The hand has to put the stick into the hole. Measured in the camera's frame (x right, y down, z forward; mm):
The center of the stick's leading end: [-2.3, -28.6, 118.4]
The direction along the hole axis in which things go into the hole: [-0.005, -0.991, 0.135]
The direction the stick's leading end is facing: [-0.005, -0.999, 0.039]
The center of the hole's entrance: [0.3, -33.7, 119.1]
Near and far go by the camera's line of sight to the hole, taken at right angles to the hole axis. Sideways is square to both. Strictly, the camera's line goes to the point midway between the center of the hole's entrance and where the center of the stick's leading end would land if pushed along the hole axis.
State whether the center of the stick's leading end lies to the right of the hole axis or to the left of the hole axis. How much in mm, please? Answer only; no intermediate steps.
left, 2.6 mm
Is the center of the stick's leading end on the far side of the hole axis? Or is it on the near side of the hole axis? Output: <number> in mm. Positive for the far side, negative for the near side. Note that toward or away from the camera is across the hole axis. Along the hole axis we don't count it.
0.0
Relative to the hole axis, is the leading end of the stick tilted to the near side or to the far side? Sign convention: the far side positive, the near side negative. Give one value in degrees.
-5
